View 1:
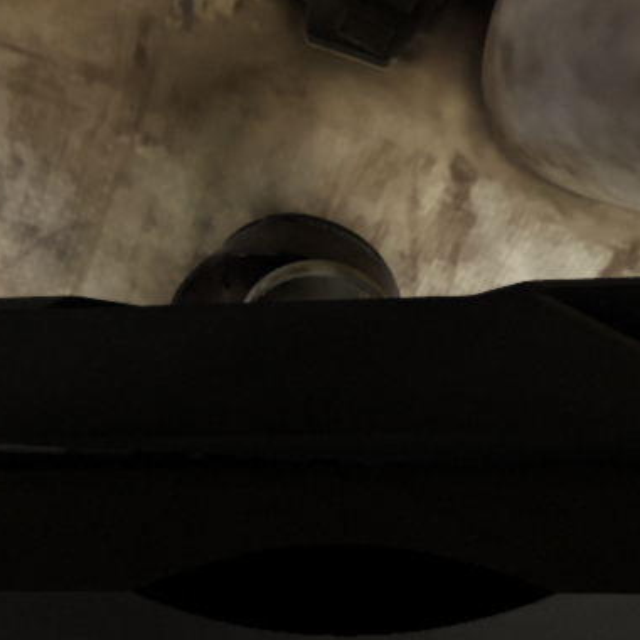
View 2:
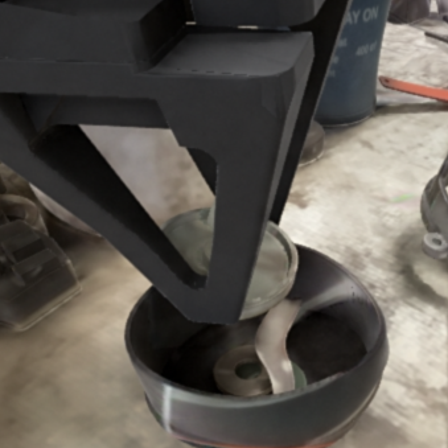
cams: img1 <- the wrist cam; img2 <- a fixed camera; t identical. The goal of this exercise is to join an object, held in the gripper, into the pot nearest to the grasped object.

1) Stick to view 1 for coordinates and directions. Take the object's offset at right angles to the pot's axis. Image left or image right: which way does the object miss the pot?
Image right
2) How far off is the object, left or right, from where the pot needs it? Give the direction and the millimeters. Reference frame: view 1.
10 mm right
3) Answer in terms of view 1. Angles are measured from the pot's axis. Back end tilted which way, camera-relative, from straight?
Away from the camera.
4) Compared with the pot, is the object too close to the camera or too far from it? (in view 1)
Too close
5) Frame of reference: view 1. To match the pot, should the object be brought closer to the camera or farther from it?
Farther
